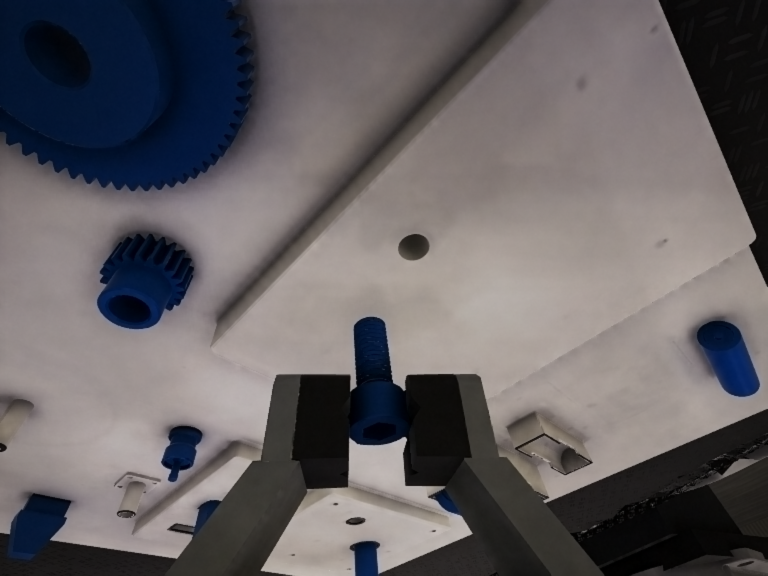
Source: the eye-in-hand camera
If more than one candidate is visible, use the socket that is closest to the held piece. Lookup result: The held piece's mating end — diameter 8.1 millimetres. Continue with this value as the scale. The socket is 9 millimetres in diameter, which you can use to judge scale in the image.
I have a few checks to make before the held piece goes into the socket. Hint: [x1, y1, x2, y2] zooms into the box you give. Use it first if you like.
[240, 110, 560, 430]
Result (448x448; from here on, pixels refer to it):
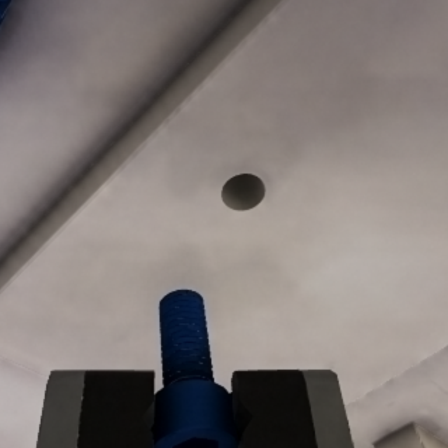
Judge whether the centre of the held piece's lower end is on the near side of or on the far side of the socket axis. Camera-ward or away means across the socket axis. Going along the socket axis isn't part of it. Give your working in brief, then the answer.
Leading end at (181, 303), socket at (243, 193)
Gap along the axis ≈ 23.4 mm
Pushed straight in, it lands at (173, 224)
Its miss has a component of 18.3 px to the far side
Scale that way ≈ 3.84 px/mm
Offset = 18.3 / 3.84 = 4.8 mm
So: Far side
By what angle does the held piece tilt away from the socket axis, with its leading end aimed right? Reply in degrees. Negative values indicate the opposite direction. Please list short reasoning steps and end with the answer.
Leading end at (181, 303)
20 mm back along its center line: (190, 401)
If it were straight, that would be at (190, 397)
The difference has a component of 1.3 px left
At about 6.49 px/mm, that's 1.3 / 6.49 = 0.2 mm
Its back end leans asin(0.2 / 20) = 1° that way, so its leading end points right
So: 1
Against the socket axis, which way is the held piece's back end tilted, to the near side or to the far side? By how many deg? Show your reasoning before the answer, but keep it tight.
If it were straight, the held piece would be seen about 46° from end-on
It's seen about 49° from end-on
Its back end leans 49 - 46 = 3° to the far side, so its leading end points to the near side
So: Far side, 3°
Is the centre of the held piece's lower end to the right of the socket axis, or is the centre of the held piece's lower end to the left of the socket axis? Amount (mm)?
Left, 15.6 mm
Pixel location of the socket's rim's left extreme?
(221, 197)
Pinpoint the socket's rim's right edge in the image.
(265, 189)
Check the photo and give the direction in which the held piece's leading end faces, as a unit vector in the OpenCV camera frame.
[-0.10, -0.68, 0.72]
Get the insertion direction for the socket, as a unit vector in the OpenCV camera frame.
[-0.10, -0.64, 0.76]
